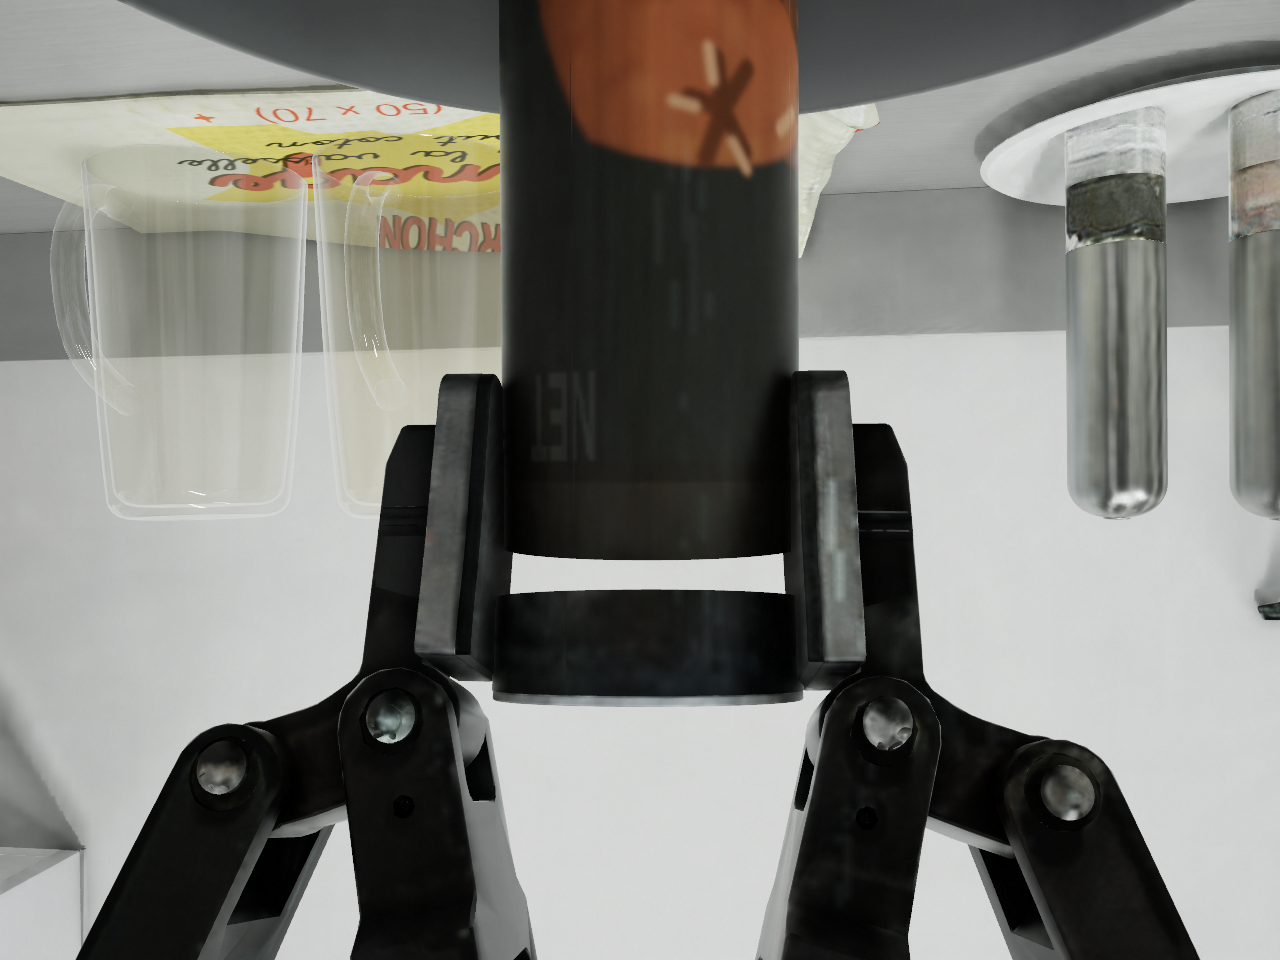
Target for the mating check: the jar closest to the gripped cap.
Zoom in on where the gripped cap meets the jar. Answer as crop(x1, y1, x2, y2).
crop(280, 320, 920, 960)
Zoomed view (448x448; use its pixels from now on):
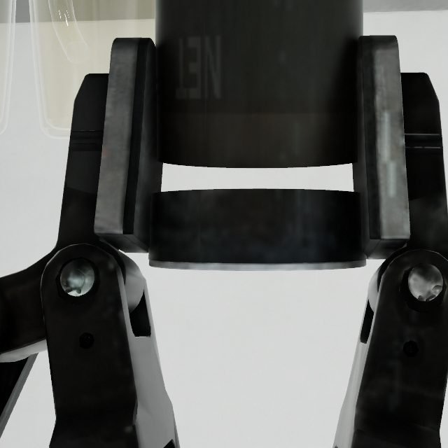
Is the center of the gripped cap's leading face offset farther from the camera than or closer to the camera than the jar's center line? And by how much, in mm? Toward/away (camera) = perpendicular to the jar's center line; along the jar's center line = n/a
Unclear from this view: probably between 6.0 mm closer and 5.0 mm farther. I'd look again from closer, or from another side.
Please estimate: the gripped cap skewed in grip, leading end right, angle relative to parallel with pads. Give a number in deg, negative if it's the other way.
-1
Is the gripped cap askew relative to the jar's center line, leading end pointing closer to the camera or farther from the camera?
Farther
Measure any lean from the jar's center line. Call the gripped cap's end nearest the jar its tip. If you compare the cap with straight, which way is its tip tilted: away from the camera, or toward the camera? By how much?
Away from the camera, 10 degrees
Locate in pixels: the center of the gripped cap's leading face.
(257, 195)
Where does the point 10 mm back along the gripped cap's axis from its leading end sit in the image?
(257, 248)
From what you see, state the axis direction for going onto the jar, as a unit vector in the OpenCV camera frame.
[-0.01, -1.00, -0.01]
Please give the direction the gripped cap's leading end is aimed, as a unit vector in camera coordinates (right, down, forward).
[0.00, -0.99, 0.17]
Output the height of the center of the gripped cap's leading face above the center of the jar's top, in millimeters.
6.5 mm
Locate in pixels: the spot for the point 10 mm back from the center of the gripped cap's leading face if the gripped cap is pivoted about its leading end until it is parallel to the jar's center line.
(257, 247)
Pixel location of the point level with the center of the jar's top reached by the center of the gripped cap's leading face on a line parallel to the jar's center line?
(256, 160)
